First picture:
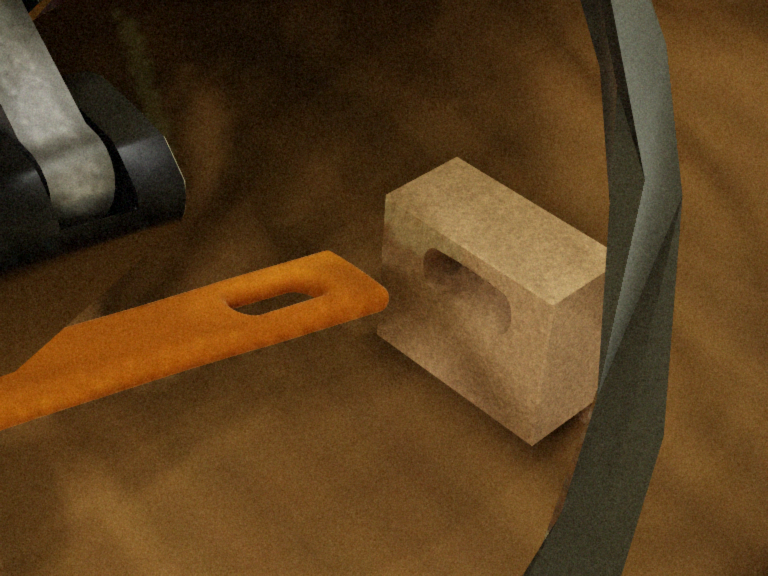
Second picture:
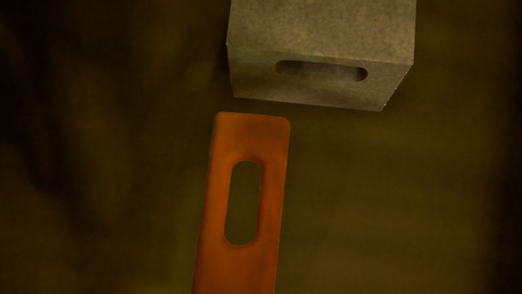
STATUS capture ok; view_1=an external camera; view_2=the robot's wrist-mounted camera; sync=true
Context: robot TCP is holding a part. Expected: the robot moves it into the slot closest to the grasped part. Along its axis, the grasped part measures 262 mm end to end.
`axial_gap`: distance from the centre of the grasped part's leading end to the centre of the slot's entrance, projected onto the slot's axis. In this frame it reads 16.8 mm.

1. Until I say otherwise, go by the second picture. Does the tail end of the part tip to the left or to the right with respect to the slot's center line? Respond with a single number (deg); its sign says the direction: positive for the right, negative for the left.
+1
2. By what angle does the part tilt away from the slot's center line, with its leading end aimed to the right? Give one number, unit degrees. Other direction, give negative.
-1
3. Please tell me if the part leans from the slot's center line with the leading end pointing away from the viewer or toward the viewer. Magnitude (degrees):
Away, 16 degrees
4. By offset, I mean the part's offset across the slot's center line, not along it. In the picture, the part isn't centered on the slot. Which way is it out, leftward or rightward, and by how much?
Leftward, 19.1 mm
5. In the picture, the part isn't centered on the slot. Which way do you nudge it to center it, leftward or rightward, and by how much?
Rightward, 19.1 mm
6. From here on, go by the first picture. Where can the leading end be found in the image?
[359, 278]
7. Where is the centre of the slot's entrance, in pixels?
[466, 289]
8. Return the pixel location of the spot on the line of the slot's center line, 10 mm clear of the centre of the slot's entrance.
[436, 307]
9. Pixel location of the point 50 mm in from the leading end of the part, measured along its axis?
[198, 323]
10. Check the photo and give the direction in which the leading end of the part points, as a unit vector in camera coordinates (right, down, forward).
[0.67, -0.20, 0.72]
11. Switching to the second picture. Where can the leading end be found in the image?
[252, 116]
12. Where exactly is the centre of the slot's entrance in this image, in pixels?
[320, 70]
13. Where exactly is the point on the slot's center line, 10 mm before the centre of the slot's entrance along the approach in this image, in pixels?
[318, 101]
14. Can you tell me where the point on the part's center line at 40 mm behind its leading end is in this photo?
[237, 243]
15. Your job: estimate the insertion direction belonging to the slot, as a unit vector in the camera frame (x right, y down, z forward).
[0.10, -0.96, 0.24]
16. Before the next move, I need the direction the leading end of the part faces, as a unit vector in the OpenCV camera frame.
[0.09, -0.86, 0.50]
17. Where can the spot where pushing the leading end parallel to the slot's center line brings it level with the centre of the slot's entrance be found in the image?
[258, 63]
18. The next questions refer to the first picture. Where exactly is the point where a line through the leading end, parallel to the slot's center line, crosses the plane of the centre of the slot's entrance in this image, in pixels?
[409, 249]
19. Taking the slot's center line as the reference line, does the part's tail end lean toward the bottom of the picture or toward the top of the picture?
Up
